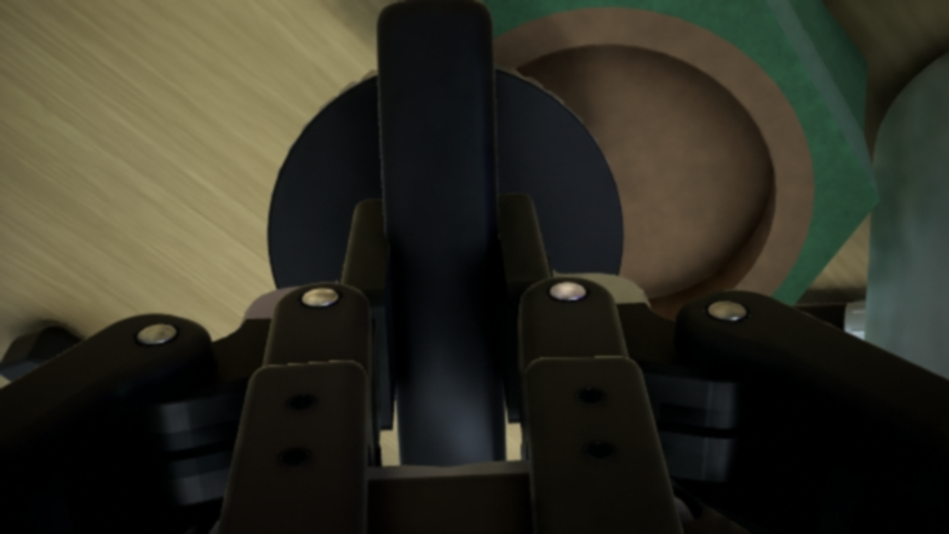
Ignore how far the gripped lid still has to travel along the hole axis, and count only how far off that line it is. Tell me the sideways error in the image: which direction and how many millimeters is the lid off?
Left, 31.6 mm
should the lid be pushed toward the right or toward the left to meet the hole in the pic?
toward the right
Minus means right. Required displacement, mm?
-31.6 mm
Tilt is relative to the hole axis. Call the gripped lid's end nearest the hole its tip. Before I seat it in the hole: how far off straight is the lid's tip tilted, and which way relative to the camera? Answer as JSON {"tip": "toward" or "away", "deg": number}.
{"tip": "away", "deg": 20}
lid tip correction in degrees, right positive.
8
